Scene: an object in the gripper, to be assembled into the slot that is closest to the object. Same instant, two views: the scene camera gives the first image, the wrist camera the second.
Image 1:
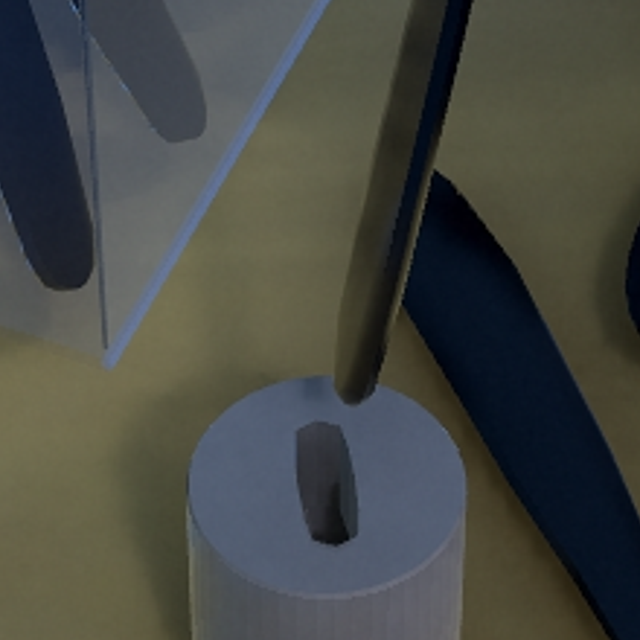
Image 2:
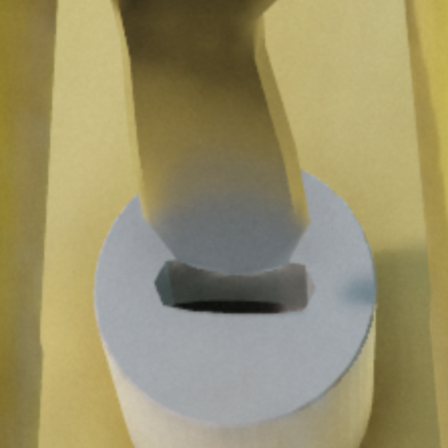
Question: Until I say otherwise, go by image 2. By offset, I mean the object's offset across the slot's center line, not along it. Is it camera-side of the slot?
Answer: Yes.

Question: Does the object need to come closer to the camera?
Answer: No.

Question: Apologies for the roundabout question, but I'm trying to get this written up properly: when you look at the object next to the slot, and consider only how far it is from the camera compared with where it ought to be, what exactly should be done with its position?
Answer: Move it farther from the camera

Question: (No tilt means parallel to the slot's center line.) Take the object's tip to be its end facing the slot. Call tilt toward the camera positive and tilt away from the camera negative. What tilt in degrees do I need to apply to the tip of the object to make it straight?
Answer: +9°

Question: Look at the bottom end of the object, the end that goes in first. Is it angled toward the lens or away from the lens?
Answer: away
